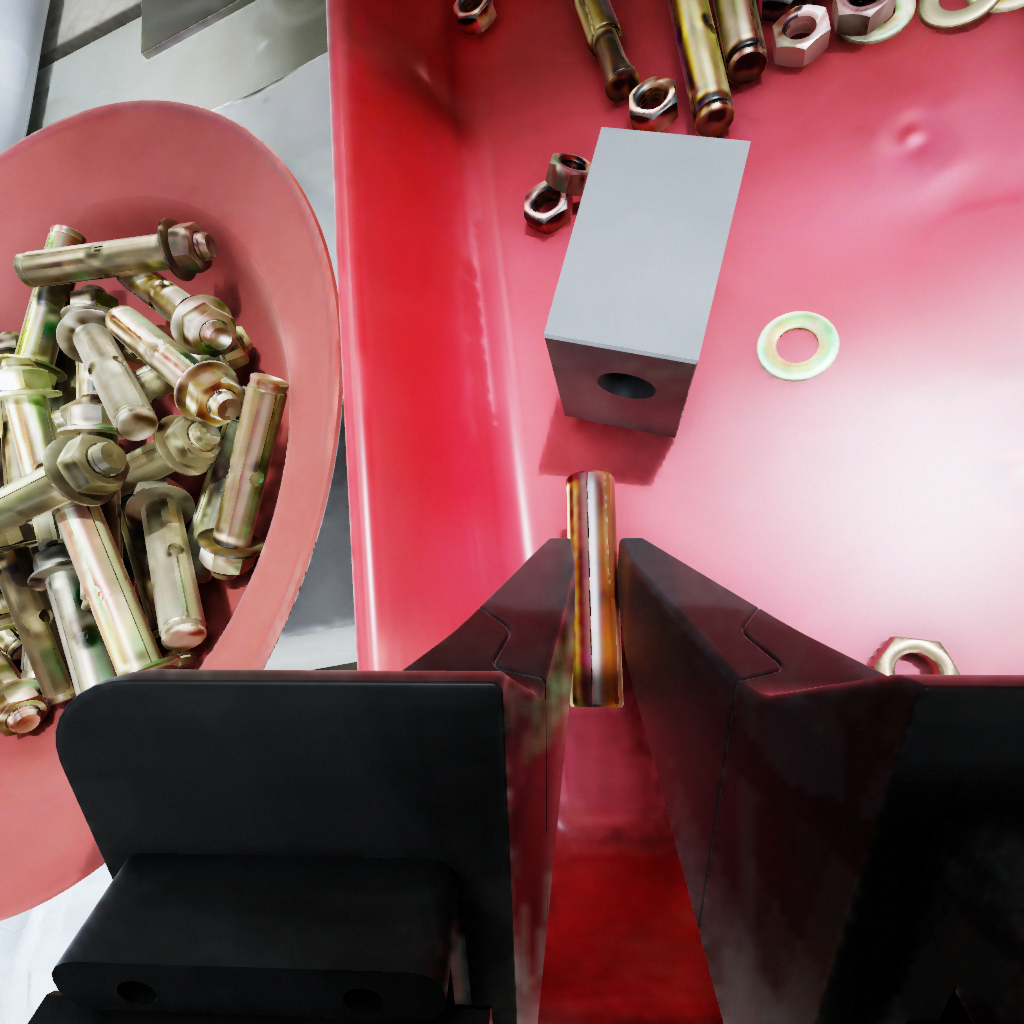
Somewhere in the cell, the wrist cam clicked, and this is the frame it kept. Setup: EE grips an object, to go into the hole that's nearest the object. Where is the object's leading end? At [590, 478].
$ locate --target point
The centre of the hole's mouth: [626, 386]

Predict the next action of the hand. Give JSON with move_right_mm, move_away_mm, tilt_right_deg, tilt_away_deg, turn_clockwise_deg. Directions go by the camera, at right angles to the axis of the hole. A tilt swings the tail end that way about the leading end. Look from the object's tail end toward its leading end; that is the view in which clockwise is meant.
{"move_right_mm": 2.3, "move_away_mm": -5.1, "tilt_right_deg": -15, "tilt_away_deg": 8, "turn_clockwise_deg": 0}
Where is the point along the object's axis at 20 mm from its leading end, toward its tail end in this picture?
[592, 579]
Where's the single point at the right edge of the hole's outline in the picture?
[655, 393]
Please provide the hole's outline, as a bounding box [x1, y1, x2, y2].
[596, 373, 656, 398]
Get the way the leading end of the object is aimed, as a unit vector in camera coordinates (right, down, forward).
[0.01, -0.95, 0.30]
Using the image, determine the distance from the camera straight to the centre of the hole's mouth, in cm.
11.9 cm
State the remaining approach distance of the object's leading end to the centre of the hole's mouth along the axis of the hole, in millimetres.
17.9 mm
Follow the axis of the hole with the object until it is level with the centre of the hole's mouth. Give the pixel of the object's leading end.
[612, 393]
